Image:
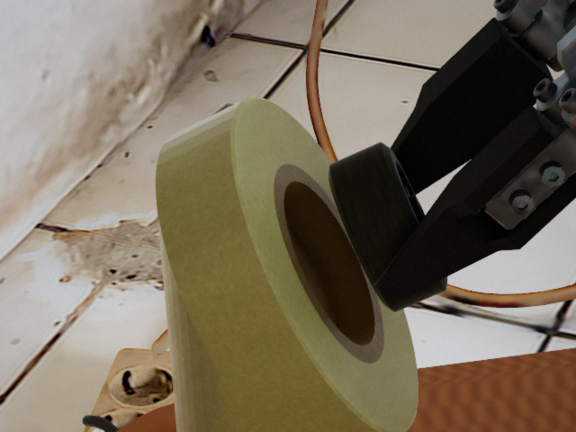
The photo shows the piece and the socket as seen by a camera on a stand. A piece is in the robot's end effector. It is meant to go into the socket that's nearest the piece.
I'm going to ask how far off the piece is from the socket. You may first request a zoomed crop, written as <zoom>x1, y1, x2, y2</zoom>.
<zoom>160, 60, 480, 380</zoom>
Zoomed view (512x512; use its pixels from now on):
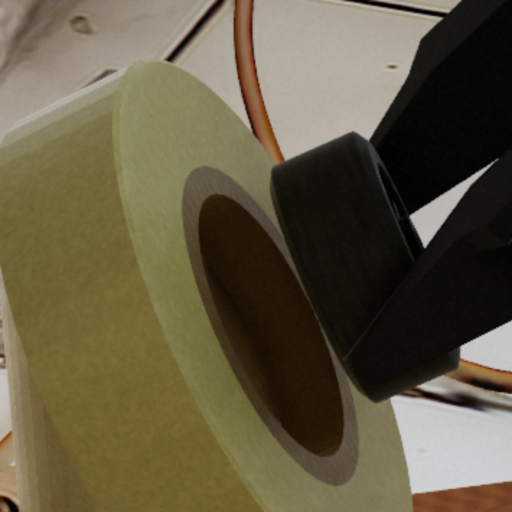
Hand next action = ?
Tilt the piece's back end 12° to the near side, pivoting on its leading end. Shift the piece 2.2 mm toward the bottom of the picture and 3.1 mm to the near side. Then guide it straight in.
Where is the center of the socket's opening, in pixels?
(272, 324)
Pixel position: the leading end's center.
(310, 291)
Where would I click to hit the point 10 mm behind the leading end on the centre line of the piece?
(368, 266)
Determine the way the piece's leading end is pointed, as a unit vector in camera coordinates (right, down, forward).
[-0.91, 0.40, 0.12]
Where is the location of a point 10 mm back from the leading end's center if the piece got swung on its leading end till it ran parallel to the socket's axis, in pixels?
(365, 265)
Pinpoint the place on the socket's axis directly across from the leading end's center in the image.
(311, 306)
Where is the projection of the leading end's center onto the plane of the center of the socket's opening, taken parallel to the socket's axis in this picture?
(272, 309)
